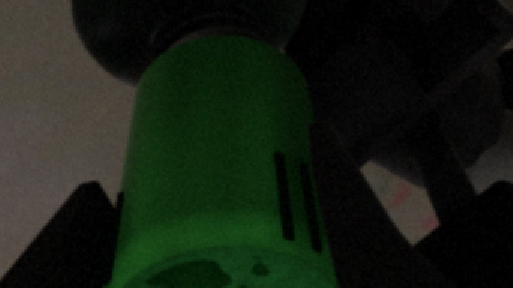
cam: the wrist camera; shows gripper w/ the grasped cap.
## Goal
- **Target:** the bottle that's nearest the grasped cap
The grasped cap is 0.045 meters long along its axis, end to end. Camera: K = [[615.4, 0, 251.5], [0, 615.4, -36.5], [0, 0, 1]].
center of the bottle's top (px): [215, 74]
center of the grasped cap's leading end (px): [222, 105]
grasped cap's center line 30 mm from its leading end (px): [225, 230]
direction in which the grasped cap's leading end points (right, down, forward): [-0.06, -0.50, 0.87]
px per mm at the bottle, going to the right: 4.6
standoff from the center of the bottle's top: 7.8 mm
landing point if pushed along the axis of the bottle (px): [215, 79]
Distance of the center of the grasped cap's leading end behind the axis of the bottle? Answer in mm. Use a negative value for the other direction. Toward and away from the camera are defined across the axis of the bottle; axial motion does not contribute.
+1.5
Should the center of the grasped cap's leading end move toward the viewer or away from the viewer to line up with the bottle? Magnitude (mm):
toward, 1.5 mm
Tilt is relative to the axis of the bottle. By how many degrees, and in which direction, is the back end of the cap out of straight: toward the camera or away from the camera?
6°, toward the camera
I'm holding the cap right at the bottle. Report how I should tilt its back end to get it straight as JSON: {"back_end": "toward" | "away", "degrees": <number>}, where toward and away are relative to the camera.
{"back_end": "away", "degrees": 6}
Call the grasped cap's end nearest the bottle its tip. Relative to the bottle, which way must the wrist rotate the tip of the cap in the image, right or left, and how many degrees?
Left, 10 degrees
